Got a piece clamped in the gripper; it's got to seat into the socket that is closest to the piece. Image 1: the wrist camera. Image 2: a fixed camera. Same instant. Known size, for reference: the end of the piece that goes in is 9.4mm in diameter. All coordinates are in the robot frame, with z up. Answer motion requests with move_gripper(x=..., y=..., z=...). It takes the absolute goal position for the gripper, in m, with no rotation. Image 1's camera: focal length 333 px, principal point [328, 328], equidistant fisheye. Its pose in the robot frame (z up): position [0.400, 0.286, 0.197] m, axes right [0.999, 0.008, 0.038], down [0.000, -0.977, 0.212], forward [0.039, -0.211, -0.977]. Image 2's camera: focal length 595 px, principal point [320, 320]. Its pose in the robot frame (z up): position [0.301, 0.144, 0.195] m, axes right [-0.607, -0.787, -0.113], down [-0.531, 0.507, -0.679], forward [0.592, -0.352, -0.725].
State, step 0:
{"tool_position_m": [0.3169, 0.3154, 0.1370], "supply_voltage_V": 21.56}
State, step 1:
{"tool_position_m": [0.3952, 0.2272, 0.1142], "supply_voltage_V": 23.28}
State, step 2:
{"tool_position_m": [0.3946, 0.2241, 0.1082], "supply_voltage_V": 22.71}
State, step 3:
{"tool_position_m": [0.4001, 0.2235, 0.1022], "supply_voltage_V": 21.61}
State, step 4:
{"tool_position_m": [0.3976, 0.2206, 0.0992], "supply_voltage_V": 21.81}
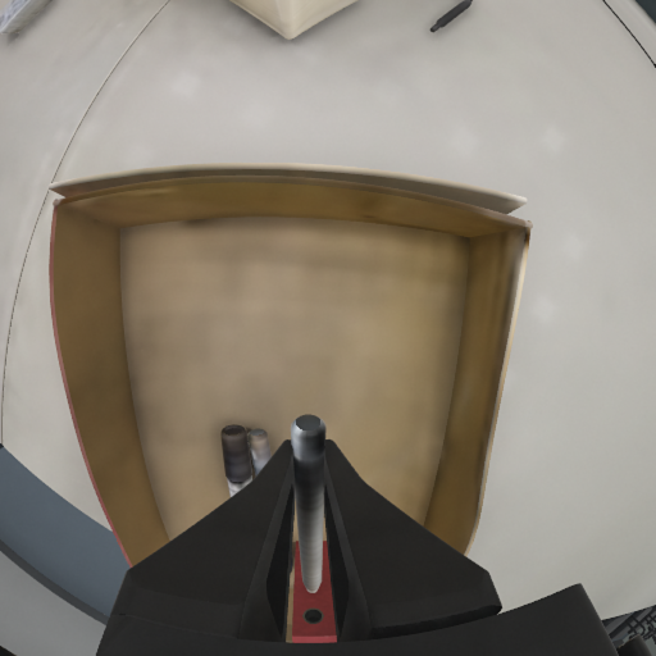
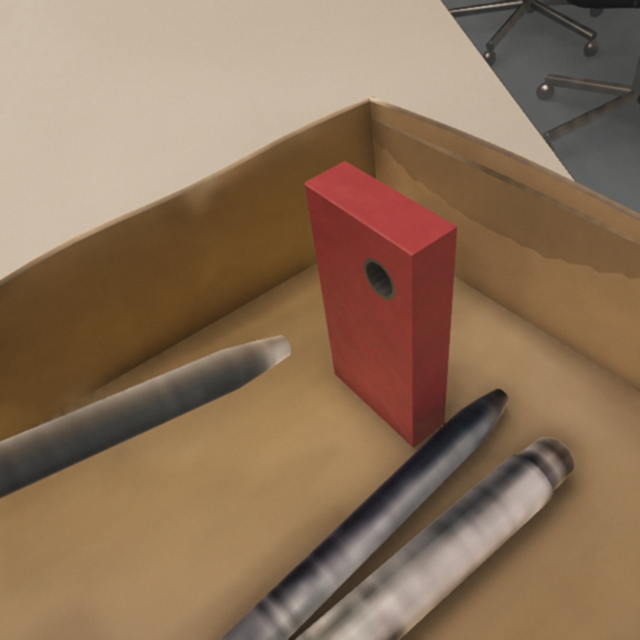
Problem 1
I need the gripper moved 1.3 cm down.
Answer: move_gripper(x=0.3976, y=0.2206, z=0.0862)

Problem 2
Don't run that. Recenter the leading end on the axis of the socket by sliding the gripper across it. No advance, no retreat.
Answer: move_gripper(x=0.3974, y=0.2206, z=0.1014)

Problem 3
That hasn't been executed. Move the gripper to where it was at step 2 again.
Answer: move_gripper(x=0.3946, y=0.2241, z=0.1082)
